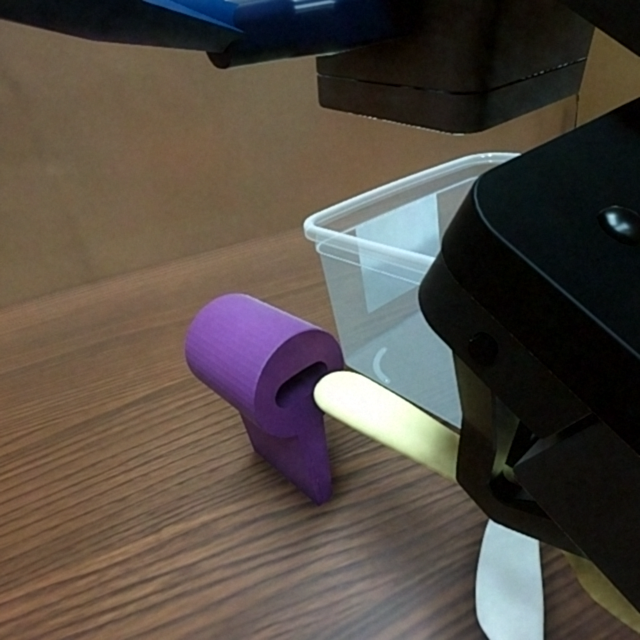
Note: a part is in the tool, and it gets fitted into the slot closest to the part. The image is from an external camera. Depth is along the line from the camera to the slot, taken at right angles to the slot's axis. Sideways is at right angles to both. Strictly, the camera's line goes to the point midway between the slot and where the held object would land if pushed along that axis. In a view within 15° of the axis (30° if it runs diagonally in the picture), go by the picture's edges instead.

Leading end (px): [323, 381]
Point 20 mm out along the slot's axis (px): [337, 405]
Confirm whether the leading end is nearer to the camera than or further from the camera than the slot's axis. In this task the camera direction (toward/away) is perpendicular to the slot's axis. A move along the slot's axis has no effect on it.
Further
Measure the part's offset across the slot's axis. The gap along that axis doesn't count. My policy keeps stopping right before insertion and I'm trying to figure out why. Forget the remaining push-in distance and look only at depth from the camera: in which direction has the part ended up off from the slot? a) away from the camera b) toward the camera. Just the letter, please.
a
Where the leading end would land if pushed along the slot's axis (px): [319, 379]
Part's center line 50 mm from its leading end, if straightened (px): [426, 440]
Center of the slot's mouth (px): [302, 384]
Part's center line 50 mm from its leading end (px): [425, 439]
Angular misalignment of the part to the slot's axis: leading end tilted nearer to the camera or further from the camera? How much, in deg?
Further, 1°
